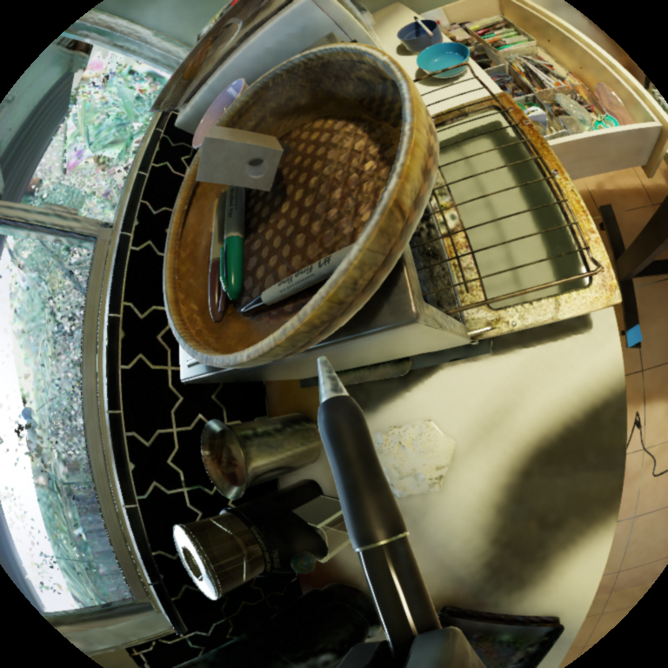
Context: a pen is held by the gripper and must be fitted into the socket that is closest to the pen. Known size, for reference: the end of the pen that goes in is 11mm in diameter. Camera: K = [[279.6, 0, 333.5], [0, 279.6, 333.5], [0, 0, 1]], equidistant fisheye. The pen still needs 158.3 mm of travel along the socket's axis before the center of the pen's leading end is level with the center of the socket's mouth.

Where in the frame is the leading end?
(321, 359)
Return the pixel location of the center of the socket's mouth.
(256, 167)
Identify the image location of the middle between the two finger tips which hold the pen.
(427, 663)
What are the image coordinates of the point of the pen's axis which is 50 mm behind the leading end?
(385, 551)
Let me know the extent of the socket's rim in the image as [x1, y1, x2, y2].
[245, 157, 268, 178]
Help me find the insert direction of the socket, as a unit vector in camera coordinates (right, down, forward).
[-0.27, -0.76, 0.59]
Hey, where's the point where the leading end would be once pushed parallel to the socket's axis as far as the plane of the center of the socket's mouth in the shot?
(267, 172)
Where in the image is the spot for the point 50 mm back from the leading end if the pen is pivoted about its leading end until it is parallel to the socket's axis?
(384, 548)
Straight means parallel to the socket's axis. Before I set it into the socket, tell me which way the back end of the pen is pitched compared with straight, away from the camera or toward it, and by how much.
Toward the camera by 6°
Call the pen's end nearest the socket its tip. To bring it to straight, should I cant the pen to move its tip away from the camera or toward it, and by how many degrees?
Tip toward the camera, 6°
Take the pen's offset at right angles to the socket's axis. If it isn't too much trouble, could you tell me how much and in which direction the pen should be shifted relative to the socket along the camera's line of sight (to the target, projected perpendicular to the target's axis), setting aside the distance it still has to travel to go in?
6 mm toward the camera
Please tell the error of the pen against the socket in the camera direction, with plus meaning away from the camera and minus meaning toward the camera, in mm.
+6 mm
